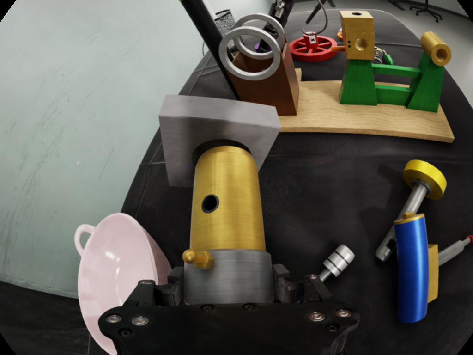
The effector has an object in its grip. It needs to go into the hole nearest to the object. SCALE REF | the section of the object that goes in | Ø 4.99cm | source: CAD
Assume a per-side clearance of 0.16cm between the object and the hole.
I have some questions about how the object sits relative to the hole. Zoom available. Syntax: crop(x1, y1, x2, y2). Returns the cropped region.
crop(80, 60, 350, 330)
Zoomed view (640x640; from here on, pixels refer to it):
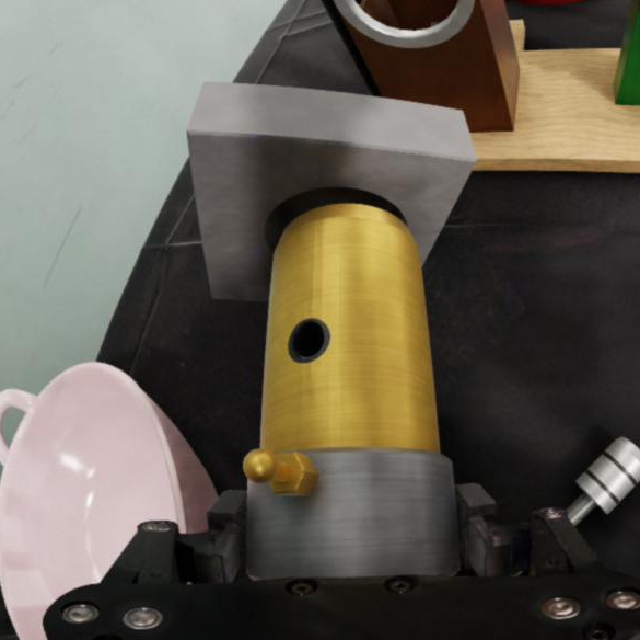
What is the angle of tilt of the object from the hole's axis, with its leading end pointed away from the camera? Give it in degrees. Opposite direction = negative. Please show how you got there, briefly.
If it were straight, the object would be seen about 54° from end-on
It's seen about 53° from end-on
Its rear end leans 54 - 53 = 1° toward the camera, so its leading end points away from the camera
So: +1
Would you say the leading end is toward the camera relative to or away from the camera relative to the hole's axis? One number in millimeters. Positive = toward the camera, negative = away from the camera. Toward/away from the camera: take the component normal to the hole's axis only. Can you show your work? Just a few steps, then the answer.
Leading end at [346, 247], hole at [336, 236]
Gap along the axis ≈ 8.6 mm
Pushed straight in, it lands at [346, 227]
Its miss has a component of 8.5 px toward the camera
Scale that way ≈ 1.67 px/mm
Offset = 8.5 / 1.67 = 5.1 mm
So: +5.1
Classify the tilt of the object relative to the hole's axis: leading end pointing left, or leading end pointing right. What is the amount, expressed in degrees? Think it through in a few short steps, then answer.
Leading end at [346, 247]
50 mm back along its center line: [348, 384]
If it were straight, that would be at [350, 385]
The difference has a component of 2.2 px left
At about 3.38 px/mm, that's 2.2 / 3.38 = 0.7 mm
Its rear end leans asin(0.7 / 50) = 1° that way, so its leading end points right
So: right, 1°
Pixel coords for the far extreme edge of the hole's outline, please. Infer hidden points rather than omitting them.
[337, 274]
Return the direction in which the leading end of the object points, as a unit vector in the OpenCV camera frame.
[-0.04, -0.84, 0.54]
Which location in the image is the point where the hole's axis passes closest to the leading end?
[336, 255]
